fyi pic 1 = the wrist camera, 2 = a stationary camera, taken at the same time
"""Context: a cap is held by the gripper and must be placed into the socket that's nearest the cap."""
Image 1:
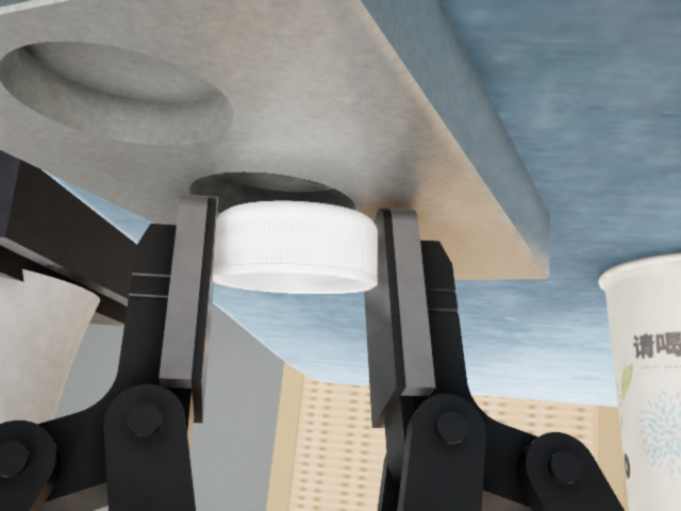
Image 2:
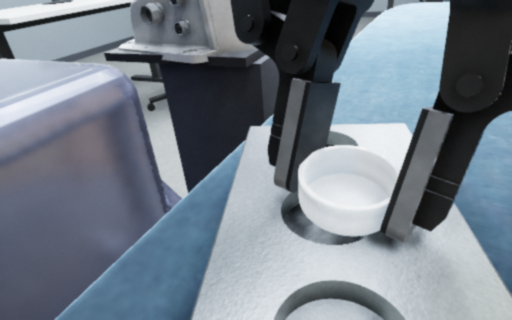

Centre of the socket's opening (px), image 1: (272, 201)
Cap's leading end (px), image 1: (297, 217)
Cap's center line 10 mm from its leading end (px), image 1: (294, 267)
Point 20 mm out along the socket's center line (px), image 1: (261, 300)
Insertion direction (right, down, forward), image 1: [0.09, -0.97, 0.24]
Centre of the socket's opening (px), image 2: (328, 209)
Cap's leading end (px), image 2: (345, 203)
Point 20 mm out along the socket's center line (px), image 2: (330, 161)
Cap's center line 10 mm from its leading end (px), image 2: (348, 181)
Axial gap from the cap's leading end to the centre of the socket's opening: 3.3 mm
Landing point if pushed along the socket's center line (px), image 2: (345, 211)
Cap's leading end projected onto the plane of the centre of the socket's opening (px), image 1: (298, 201)
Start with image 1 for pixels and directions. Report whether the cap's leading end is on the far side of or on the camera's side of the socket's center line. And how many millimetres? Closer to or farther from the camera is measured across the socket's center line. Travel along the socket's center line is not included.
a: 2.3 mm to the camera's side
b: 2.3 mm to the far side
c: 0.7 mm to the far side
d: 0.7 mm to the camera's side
a
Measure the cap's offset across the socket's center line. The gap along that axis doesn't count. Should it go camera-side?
No.
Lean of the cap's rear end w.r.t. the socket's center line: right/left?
Right
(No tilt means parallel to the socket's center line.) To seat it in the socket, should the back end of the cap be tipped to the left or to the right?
left
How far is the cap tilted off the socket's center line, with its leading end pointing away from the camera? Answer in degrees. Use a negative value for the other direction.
-4
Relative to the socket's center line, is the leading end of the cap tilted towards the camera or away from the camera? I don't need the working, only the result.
Towards
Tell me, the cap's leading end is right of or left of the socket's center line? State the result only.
Right
